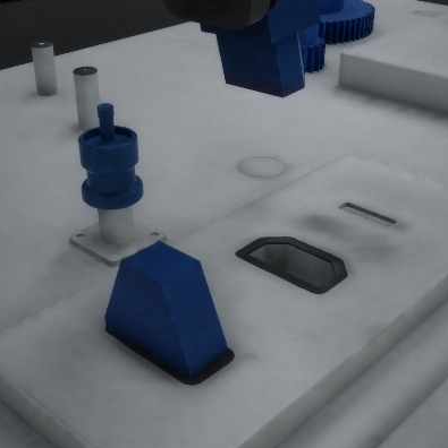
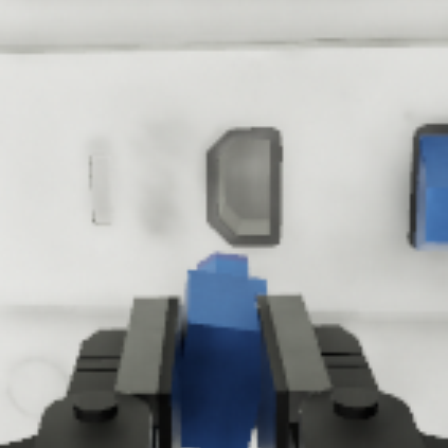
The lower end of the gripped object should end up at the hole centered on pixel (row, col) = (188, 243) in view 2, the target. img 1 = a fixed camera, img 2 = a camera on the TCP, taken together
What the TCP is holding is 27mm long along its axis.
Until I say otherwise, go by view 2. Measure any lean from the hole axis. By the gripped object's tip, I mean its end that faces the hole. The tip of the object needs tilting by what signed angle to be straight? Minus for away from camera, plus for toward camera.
-6°
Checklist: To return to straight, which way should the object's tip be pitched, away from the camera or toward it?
The tip should be pitched 6° away from the camera.
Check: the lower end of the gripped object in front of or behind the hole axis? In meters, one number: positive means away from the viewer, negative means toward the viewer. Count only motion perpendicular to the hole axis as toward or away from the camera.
0.011
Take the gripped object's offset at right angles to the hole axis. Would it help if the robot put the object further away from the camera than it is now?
No
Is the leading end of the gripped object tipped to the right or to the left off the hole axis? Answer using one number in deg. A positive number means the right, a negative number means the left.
-10
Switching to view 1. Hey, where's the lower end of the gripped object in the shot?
x=268, y=84
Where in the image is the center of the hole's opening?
x=295, y=260
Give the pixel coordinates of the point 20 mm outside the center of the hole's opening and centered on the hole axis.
x=300, y=173
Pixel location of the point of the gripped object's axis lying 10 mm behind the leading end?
x=259, y=33
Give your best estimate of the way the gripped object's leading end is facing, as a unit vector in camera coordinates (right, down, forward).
[0.20, 0.85, 0.49]
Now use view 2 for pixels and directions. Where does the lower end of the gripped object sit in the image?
x=214, y=301
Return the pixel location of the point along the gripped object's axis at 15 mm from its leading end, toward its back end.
x=217, y=347
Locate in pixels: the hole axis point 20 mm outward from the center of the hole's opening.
x=234, y=215
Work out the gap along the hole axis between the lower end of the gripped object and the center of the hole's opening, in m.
0.035
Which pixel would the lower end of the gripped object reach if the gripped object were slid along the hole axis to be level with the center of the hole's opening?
x=234, y=241
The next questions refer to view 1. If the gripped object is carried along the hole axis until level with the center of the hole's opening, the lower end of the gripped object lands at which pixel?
x=263, y=239
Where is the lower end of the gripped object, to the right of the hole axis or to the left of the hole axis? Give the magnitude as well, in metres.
0.007 m left
